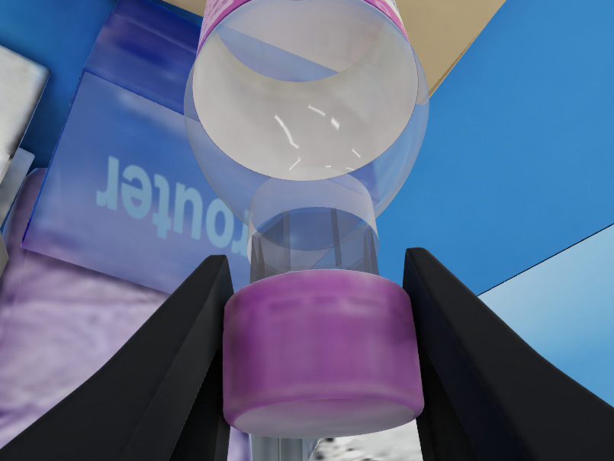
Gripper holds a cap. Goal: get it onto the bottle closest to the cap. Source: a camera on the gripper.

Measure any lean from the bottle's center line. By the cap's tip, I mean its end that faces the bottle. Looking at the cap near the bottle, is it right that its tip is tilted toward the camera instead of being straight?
Yes
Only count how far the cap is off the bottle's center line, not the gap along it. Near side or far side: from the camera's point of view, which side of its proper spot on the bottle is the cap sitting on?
Near side
